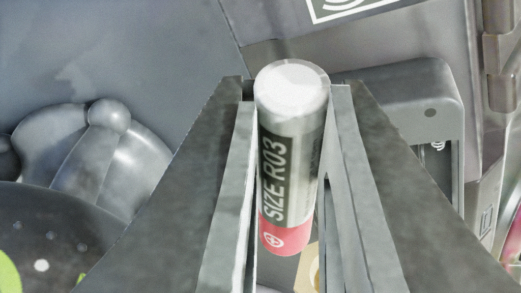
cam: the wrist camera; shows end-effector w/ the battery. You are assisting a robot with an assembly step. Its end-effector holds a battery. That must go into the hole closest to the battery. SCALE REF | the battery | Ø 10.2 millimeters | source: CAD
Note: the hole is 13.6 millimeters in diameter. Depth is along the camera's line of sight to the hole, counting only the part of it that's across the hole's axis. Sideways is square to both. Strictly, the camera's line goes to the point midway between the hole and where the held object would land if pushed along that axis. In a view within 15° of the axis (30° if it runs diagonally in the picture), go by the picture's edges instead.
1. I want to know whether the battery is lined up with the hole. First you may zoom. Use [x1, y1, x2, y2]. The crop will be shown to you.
[120, 3, 410, 293]
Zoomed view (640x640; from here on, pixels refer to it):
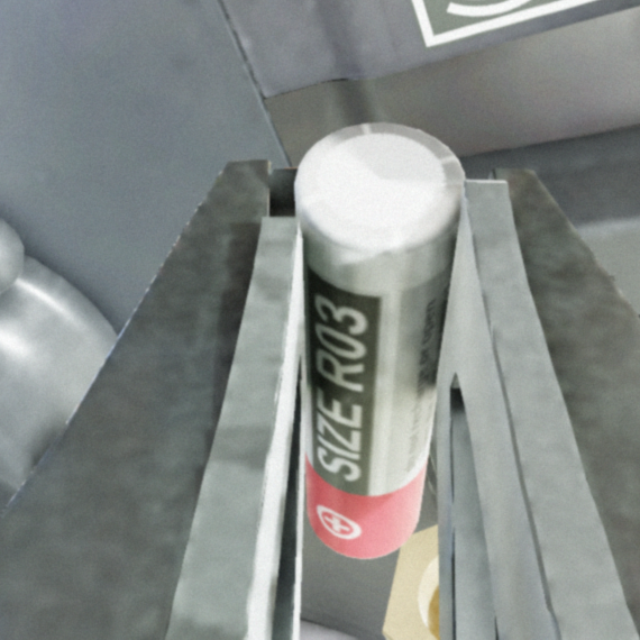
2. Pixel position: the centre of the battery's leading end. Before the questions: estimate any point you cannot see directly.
(362, 514)
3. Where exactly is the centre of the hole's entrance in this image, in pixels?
(475, 595)
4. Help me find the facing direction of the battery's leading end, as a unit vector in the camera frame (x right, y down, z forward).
[0.02, 0.59, 0.81]
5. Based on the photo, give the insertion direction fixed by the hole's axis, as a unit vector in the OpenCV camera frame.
[0.28, 0.56, 0.78]
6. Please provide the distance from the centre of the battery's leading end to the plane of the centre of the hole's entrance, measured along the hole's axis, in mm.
33.4
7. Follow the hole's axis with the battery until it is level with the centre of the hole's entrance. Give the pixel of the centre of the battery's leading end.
(432, 635)
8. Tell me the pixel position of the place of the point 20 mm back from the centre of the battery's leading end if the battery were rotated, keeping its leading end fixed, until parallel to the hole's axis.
(300, 406)
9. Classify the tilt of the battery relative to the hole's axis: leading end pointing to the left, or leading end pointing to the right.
Left
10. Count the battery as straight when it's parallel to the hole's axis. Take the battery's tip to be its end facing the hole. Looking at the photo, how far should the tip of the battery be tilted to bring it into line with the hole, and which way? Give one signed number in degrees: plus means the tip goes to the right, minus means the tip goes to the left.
14°
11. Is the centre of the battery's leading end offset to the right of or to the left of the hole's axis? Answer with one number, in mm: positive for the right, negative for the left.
-6.6
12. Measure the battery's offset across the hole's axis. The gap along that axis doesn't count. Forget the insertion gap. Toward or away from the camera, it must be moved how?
Away from the camera
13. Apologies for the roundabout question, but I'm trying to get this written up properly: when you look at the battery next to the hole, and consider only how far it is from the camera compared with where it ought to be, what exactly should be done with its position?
Move it farther from the camera
